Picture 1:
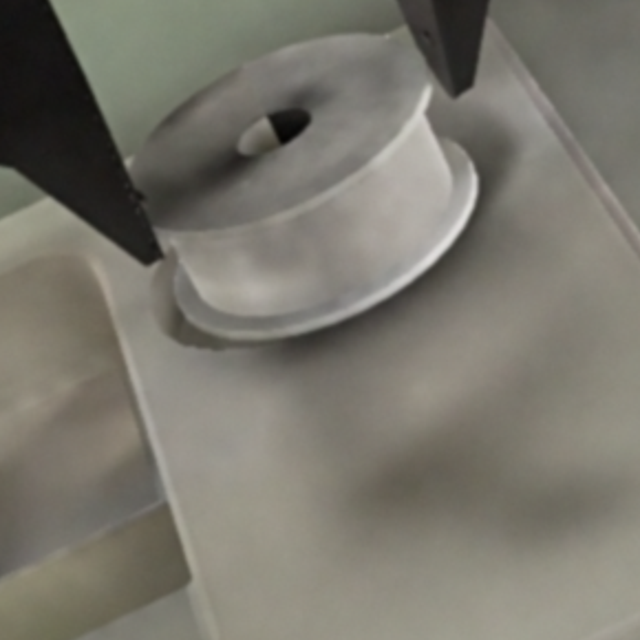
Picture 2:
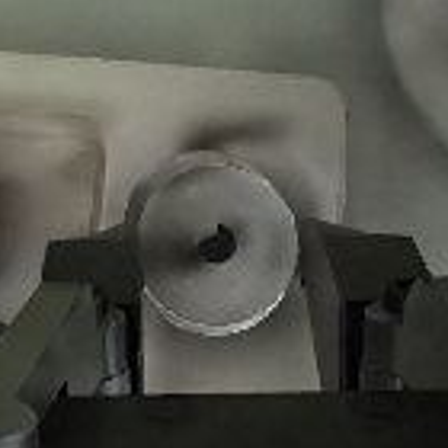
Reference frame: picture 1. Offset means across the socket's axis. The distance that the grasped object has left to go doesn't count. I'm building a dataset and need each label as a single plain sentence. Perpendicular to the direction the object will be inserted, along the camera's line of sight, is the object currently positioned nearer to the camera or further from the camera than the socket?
It is positioned nearer to the camera.
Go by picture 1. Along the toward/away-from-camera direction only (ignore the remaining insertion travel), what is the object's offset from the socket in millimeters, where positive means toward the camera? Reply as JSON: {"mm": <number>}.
{"mm": 4}
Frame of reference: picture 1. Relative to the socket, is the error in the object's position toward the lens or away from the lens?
Toward the lens
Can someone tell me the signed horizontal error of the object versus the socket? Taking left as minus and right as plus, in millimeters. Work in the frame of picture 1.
+2 mm
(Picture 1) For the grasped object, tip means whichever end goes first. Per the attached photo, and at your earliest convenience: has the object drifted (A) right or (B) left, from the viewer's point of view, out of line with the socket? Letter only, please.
A
